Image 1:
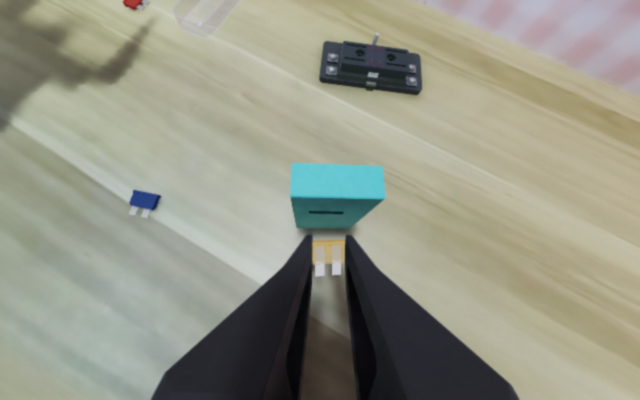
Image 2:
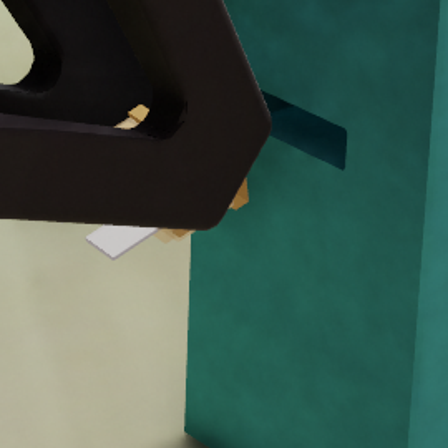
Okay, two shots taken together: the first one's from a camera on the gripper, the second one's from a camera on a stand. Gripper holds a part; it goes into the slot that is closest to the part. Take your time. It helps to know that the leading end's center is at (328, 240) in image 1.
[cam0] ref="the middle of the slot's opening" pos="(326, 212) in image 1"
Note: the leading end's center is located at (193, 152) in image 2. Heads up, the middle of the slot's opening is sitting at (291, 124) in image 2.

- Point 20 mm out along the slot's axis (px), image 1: (326, 250)
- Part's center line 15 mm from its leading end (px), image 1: (328, 269)
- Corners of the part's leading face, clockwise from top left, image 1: (310, 240), (343, 239), (346, 240), (311, 242)
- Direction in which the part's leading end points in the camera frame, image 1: [0.01, -1.00, 0.00]
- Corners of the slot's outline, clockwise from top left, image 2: (239, 80), (347, 129), (345, 171), (238, 120)
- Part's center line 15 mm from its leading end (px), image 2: (93, 217)
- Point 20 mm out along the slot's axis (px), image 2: (156, 162)
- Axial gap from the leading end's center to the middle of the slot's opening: 15.3 mm
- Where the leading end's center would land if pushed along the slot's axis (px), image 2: (296, 123)
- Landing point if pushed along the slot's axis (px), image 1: (328, 212)

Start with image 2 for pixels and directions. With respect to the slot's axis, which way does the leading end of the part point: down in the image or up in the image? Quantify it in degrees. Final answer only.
Up, 16°

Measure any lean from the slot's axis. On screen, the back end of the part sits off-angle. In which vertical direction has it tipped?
Down

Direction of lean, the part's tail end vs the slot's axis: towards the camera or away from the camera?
Away

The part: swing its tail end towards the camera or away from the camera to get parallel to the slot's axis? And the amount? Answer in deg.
Towards, 7°

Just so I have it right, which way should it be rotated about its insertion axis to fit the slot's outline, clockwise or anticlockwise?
Anticlockwise

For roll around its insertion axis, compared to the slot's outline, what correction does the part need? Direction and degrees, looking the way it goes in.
Counterclockwise 9°

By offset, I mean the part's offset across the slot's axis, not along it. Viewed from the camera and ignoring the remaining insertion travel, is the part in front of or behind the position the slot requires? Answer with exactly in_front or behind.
in_front

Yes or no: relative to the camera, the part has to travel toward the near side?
No
